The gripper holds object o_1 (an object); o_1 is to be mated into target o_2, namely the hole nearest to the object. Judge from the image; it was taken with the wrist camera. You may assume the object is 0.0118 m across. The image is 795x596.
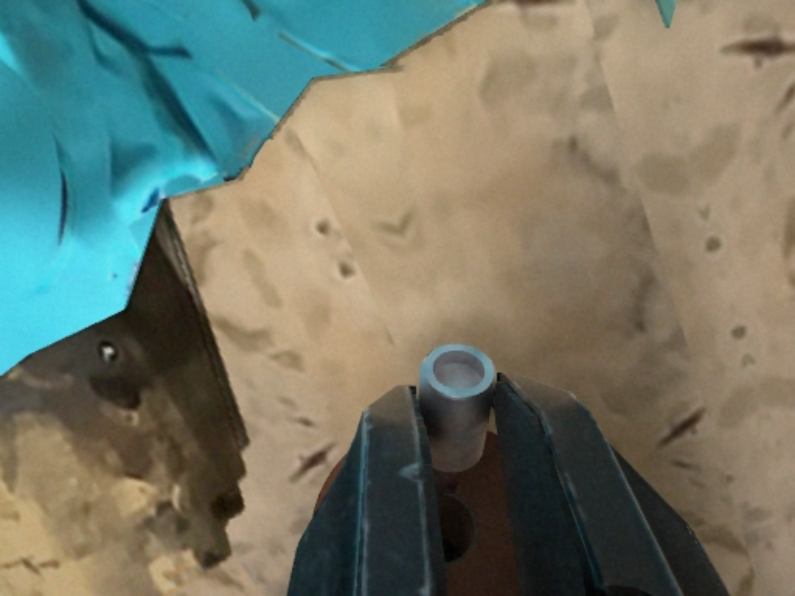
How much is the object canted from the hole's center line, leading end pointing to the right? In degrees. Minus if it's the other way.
-0.6
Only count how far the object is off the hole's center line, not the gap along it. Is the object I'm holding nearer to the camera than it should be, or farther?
It's farther than it should be.
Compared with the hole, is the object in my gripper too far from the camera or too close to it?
It's too far from the camera.
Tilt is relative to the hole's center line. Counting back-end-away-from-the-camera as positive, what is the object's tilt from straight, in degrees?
4.6 degrees
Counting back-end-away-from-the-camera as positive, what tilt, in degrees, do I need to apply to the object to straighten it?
-4.6 degrees
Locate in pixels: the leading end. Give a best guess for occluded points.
(443, 492)
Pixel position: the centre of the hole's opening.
(438, 526)
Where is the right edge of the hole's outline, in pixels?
(474, 532)
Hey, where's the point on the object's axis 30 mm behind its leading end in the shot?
(456, 390)
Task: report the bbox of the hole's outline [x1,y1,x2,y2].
[403, 493, 473, 562]
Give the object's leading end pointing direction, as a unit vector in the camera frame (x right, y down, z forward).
[-0.02, 0.74, 0.67]
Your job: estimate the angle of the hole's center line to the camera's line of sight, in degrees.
23.6°
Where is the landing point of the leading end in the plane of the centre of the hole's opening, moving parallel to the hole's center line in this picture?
(441, 507)
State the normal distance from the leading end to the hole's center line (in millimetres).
4.1 mm
